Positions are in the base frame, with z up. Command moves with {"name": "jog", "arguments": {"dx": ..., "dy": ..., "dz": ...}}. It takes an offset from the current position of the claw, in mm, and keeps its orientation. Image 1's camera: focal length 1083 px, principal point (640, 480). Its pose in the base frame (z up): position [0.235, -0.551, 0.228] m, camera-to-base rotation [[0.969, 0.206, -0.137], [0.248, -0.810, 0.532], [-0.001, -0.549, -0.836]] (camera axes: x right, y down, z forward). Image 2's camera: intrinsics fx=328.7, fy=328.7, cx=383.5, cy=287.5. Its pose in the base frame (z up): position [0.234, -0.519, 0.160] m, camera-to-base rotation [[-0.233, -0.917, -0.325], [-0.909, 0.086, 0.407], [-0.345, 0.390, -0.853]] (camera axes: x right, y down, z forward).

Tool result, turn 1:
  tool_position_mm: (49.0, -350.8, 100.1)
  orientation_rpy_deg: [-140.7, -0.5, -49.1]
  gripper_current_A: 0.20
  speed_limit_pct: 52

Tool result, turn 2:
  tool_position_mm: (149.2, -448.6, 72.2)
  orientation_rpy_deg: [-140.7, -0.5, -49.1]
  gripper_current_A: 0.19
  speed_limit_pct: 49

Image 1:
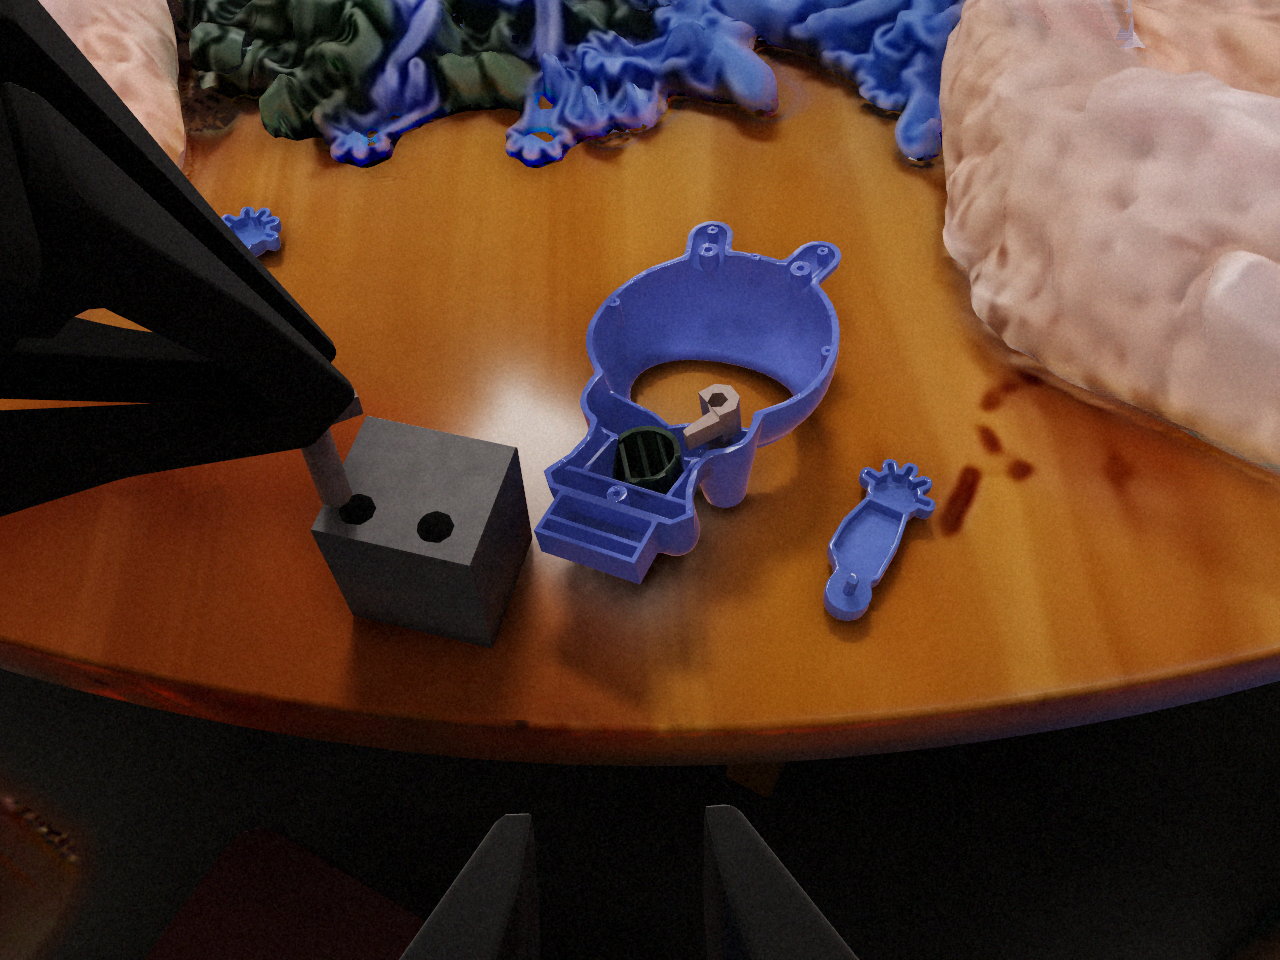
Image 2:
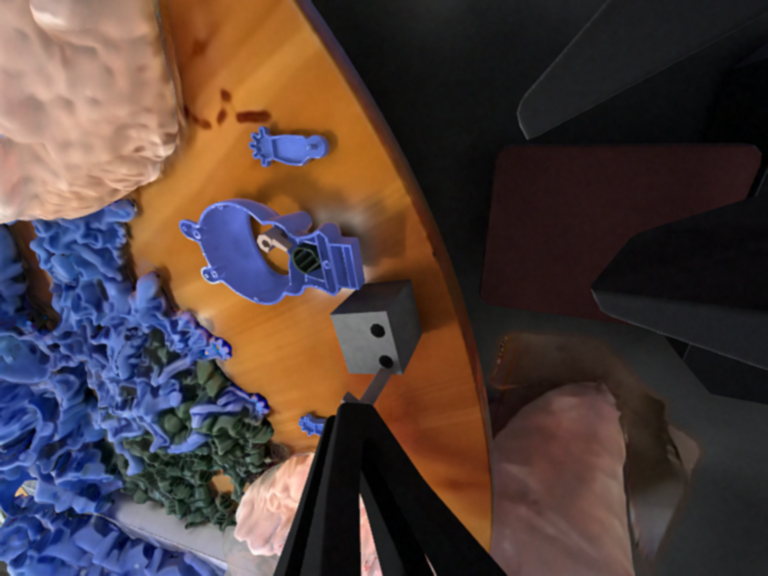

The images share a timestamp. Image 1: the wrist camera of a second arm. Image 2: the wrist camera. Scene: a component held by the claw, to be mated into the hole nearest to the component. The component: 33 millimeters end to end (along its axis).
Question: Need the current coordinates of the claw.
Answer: (149.2, -448.6, 72.2)

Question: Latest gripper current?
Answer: 0.19 A

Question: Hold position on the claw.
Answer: {"name": "jog", "arguments": {"dx": 0.0, "dy": 0.0, "dz": 0.0}}

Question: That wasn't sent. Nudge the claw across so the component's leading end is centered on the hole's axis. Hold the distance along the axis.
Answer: {"name": "jog", "arguments": {"dx": 4.0, "dy": -0.3, "dz": 0.0}}

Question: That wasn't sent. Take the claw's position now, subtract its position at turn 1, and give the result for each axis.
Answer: (100.2, -97.8, -27.9)
